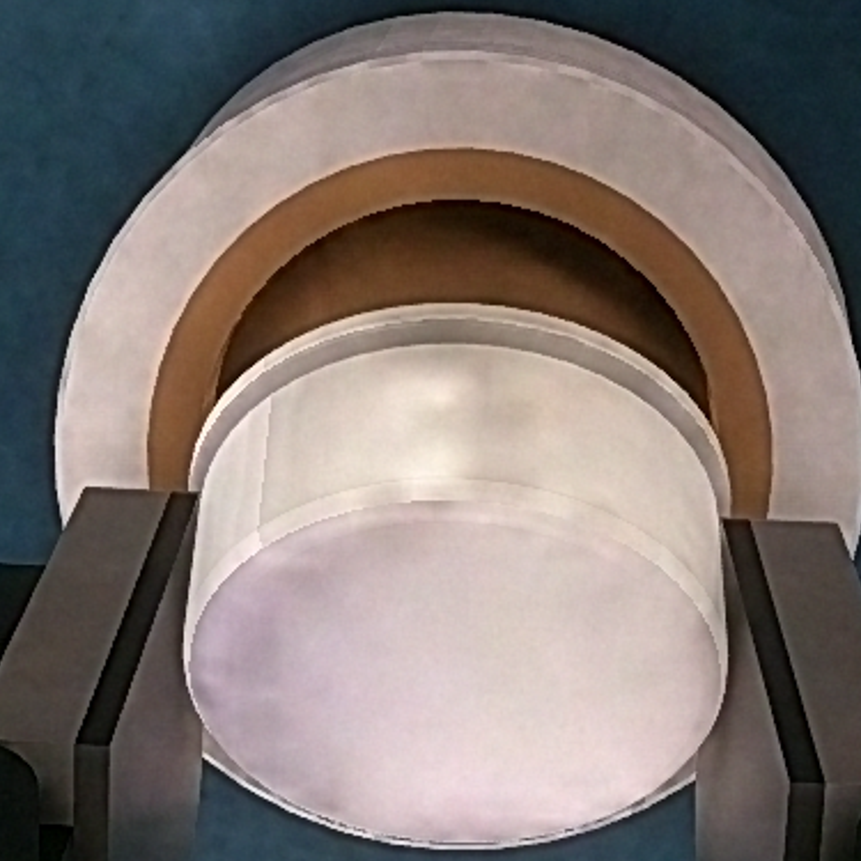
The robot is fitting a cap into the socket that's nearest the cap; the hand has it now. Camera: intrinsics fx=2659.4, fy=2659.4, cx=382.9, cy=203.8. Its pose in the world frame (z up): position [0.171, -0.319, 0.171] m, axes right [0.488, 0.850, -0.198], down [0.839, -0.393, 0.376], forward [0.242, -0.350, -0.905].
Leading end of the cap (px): (458, 498)
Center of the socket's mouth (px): (458, 459)
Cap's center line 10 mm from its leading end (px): (454, 630)
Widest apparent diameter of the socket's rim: 523 px
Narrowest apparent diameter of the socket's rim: 510 px
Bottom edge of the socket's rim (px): (457, 713)
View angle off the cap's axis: 47°
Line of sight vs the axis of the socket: 12°
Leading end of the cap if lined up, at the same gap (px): (452, 508)
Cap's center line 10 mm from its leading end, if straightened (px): (454, 539)
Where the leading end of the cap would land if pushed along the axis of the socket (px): (463, 449)

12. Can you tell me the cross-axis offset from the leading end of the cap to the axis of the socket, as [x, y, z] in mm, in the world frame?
[0.4, -0.6, 0.2]

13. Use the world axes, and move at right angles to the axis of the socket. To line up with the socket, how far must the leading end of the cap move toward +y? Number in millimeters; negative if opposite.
-0.6

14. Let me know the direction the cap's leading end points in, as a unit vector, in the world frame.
[-0.34, 0.03, -0.94]

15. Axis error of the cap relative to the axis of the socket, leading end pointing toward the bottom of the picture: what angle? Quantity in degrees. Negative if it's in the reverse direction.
-34

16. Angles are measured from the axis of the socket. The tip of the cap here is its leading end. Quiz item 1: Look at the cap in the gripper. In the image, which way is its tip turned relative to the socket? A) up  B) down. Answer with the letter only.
A

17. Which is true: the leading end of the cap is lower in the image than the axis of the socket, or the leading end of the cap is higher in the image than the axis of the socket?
Higher

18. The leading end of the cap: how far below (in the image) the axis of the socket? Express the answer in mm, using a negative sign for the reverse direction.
-0.6
